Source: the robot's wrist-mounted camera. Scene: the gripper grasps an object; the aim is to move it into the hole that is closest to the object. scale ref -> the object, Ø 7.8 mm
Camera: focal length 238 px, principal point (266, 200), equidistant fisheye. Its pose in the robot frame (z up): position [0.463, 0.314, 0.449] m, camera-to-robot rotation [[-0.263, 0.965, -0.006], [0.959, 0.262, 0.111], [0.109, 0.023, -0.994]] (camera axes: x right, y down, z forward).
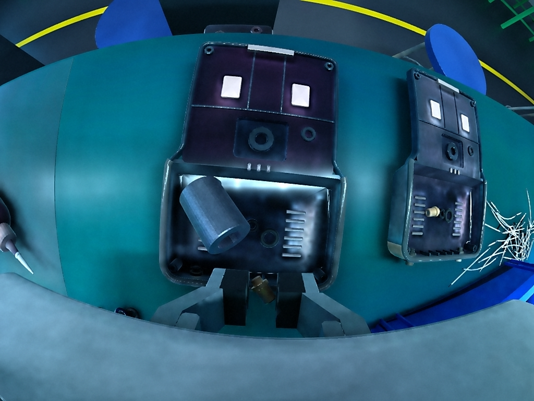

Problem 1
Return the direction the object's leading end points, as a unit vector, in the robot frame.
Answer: [-0.64, -0.73, -0.23]
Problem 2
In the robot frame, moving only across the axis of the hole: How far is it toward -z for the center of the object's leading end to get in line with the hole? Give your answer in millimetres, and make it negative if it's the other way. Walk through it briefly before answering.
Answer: Move to the right ≈ 0.4 mm, along [-0.73, 0.67, -0.14]
Move further from the camera ≈ -1.7 mm, along [0.40, 0.25, -0.88]
z: 0.4 × -0.14 + -1.7 × -0.88 = 1.4 mm
Answer: -1.4
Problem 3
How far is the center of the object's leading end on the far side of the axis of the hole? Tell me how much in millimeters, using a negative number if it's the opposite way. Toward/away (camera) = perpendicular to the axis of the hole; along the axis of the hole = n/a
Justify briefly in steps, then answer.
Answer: Leading end at (254, 278), hole at (230, 240)
Gap along the axis ≈ 19.8 mm
Pushed straight in, it lands at (230, 241)
Its miss has a component of 1.3 px further from the camera
Scale that way ≈ 0.74 px/mm
Offset = 1.3 / 0.74 = 1.8 mm
Answer: 1.8
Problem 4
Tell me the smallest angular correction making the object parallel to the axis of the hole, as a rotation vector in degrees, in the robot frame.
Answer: [9, -9, 3]
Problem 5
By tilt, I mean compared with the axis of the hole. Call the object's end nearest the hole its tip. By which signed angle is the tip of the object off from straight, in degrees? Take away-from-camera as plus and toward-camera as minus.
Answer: -14°
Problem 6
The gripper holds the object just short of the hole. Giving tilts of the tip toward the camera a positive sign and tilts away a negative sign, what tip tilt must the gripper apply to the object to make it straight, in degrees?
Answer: -14°
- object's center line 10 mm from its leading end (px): (268, 297)
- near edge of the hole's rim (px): (227, 235)
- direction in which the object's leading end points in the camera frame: [-0.55, -0.82, 0.15]
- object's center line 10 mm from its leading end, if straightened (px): (268, 297)
